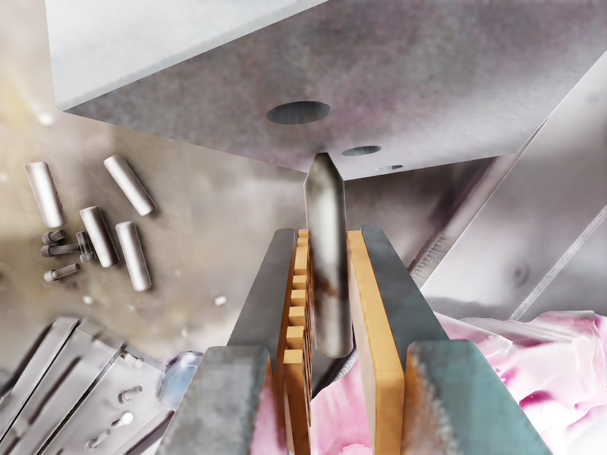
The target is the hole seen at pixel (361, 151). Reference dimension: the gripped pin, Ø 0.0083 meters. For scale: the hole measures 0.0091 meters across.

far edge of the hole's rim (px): [360, 155]
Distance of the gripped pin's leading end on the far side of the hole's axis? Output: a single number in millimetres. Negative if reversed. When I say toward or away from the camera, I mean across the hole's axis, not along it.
-7.7
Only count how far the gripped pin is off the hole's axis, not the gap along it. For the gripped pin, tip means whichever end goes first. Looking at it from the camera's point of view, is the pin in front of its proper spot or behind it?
front
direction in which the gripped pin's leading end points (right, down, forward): [-0.07, -0.98, -0.16]
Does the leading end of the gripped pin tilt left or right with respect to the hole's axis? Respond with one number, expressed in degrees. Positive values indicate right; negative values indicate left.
+3
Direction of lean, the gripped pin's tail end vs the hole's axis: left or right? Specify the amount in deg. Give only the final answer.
3° left
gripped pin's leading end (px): [321, 152]
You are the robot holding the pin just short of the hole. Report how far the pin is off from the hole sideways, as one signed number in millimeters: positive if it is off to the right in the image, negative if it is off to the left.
-8.4 mm
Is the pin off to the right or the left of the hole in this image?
The left
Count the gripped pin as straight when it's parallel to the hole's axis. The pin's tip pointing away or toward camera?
toward
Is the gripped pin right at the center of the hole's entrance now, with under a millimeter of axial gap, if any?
yes
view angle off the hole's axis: 78°
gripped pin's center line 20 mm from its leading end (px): [327, 247]
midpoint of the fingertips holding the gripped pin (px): [328, 259]
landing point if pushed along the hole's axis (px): [321, 148]
